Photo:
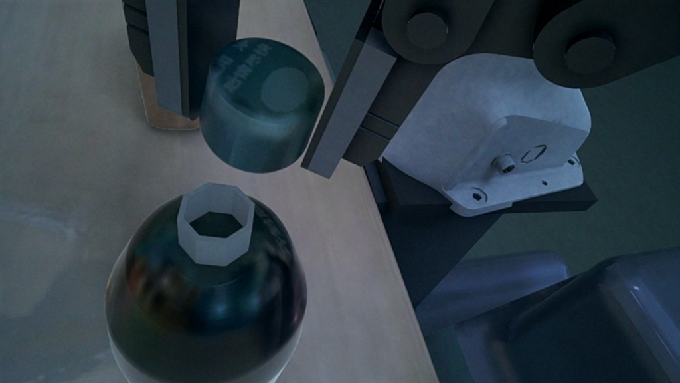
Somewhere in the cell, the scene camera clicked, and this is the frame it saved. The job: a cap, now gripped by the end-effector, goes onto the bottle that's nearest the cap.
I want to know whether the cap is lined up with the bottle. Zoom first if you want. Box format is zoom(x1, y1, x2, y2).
zoom(120, 0, 430, 310)
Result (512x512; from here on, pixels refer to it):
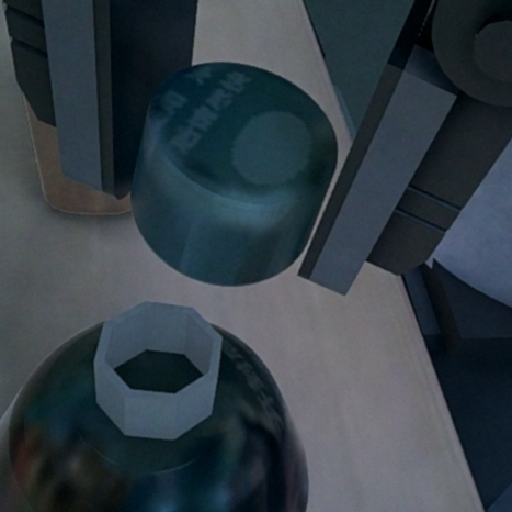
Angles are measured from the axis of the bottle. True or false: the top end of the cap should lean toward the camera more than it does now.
False
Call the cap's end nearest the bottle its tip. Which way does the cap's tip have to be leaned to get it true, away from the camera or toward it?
Toward
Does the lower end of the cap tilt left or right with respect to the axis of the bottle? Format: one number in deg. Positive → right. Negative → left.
-5
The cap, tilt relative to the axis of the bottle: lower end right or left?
Left
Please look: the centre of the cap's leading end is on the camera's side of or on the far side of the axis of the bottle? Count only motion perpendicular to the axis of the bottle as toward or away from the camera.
Far side
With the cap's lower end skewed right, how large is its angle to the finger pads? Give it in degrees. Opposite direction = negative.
-1
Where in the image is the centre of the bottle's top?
(160, 349)
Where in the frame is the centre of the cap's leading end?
(223, 215)
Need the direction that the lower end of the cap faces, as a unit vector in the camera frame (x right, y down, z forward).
[-0.33, 0.55, 0.77]
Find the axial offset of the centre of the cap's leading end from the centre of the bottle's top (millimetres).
28 mm
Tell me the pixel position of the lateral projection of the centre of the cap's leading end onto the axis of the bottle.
(167, 221)
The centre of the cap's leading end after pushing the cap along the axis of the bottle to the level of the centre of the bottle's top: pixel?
(206, 340)
